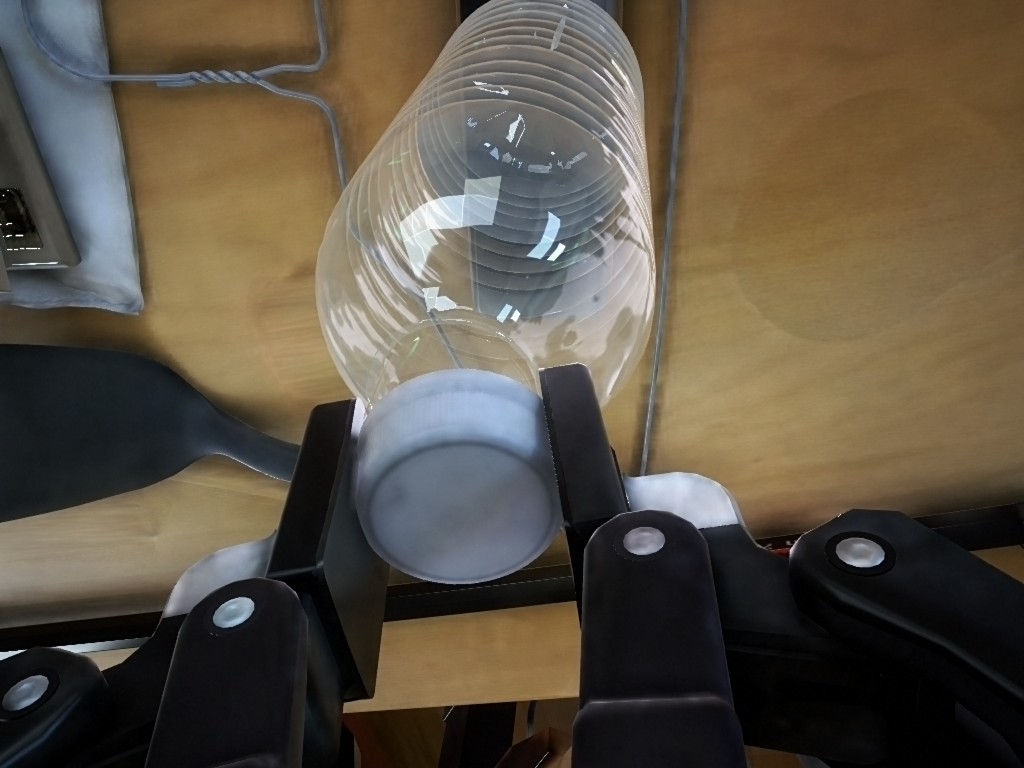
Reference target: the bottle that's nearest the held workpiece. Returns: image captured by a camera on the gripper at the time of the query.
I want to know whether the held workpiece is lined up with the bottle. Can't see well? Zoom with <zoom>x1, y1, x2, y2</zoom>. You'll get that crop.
<zoom>300, 200, 680, 580</zoom>
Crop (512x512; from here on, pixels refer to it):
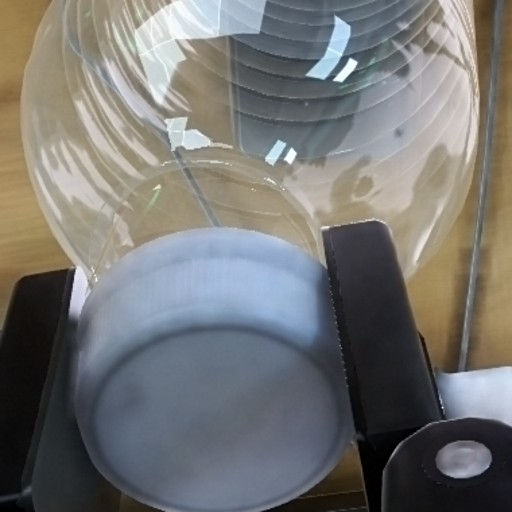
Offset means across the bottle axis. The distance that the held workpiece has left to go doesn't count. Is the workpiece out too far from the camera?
No
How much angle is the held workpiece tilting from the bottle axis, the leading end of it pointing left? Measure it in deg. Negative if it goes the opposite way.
9
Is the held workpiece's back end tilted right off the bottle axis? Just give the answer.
yes
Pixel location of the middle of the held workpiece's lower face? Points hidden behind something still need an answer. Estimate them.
(217, 341)
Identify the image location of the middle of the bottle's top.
(209, 273)
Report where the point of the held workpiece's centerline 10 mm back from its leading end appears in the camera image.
(218, 408)
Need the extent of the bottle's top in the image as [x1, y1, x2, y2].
[87, 164, 332, 370]
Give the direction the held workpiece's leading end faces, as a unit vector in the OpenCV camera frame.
[-0.06, -0.57, 0.82]
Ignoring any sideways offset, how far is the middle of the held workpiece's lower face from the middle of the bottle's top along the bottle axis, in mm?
12.4 mm
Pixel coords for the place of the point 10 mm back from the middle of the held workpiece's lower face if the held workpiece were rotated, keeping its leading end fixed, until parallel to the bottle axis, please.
(201, 405)
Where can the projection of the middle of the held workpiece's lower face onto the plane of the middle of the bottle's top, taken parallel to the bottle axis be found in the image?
(233, 273)
